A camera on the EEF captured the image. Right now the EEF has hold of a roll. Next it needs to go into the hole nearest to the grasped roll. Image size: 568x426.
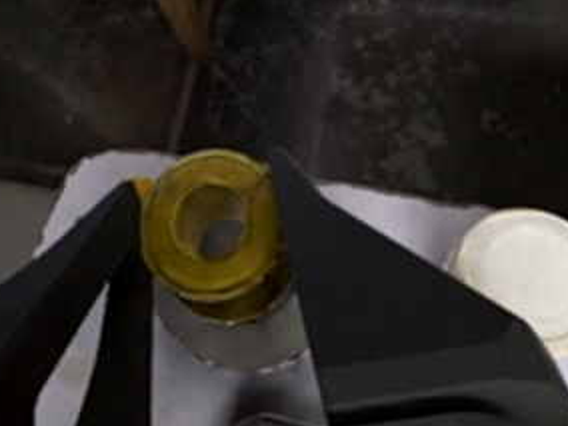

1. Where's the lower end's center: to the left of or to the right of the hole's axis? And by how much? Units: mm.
0.2 mm left
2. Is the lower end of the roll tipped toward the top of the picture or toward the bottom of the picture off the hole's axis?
Down
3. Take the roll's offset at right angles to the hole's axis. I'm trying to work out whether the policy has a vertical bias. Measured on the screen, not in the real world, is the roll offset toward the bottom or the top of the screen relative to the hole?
Bottom
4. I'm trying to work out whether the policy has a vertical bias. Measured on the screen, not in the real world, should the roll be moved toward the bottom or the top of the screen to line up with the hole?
Top
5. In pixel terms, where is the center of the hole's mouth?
(242, 258)
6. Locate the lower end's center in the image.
(228, 250)
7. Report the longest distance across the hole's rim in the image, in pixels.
125
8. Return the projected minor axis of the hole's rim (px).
118
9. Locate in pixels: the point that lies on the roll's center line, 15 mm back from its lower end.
(214, 228)
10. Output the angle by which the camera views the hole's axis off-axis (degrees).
11.6
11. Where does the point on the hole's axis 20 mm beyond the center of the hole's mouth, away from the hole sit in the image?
(233, 243)
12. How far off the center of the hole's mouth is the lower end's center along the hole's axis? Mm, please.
Hard to tell from nearly end-on: about 17 to 35 mm. A look from the side would help.
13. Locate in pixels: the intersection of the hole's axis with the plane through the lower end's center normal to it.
(229, 237)
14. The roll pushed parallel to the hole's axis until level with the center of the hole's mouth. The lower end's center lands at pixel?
(241, 269)
